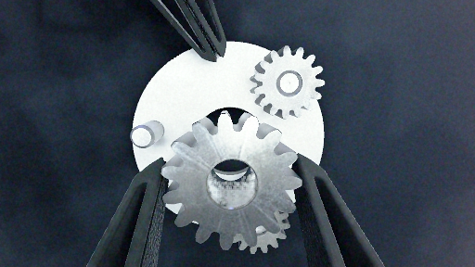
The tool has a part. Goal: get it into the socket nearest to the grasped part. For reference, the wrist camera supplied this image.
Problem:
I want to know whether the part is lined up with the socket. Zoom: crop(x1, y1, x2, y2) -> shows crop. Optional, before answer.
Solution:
crop(60, 20, 290, 250)
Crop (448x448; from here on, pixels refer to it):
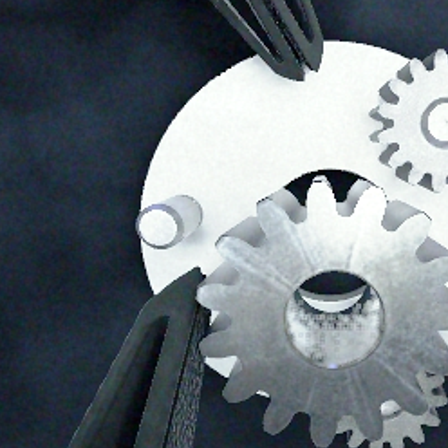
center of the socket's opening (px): (330, 237)
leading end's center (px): (331, 277)
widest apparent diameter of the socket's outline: 136 px
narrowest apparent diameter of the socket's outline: 132 px
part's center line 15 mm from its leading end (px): (333, 297)
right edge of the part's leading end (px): (431, 275)
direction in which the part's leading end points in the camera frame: [-0.04, -0.12, 0.99]
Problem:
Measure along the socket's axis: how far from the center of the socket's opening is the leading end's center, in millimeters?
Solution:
Unclear when looking along the axis: about 64 to 81 mm. A look from the side would help.
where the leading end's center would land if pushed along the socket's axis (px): (327, 217)
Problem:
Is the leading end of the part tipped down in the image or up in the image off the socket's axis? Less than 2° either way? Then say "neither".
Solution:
down
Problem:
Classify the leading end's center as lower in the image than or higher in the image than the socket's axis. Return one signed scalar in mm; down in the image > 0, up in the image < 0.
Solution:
-7.5
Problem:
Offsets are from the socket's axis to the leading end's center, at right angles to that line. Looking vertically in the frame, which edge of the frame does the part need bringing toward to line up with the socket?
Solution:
The bottom edge
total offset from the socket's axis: 7.5 mm
